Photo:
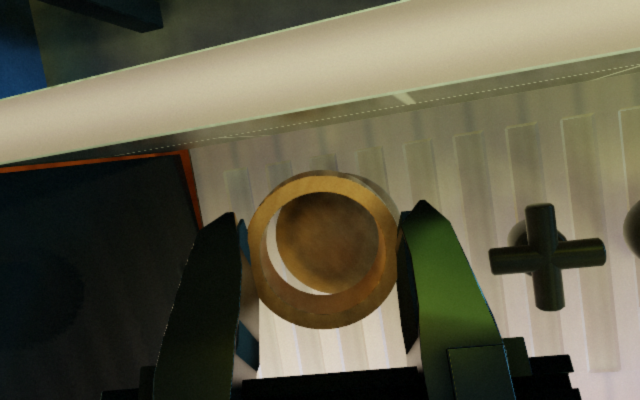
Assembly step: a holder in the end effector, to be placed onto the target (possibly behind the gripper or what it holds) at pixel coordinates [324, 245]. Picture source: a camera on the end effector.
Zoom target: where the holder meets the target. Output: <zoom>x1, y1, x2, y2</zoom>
<zoom>190, 110, 400, 320</zoom>
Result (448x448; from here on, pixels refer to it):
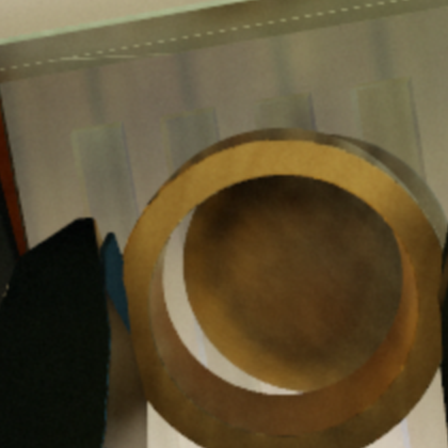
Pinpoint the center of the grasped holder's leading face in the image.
(282, 279)
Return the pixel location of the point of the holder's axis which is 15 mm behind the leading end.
(283, 306)
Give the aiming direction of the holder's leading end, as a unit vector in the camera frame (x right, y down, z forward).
[0.00, -0.14, 0.99]
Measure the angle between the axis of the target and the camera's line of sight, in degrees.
18°
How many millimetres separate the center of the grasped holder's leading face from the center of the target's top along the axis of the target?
5 mm
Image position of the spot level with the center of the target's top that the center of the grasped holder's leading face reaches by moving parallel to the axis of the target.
(290, 272)
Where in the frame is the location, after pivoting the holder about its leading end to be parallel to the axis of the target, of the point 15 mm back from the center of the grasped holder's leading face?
(255, 305)
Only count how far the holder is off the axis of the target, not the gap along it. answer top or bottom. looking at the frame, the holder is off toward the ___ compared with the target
top
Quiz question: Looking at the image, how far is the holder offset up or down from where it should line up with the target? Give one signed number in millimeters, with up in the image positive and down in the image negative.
+2 mm
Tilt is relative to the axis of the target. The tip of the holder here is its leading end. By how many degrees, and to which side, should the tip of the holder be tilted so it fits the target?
13° to the right
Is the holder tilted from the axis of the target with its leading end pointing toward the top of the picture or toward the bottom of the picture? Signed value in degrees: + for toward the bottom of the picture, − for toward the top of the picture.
0
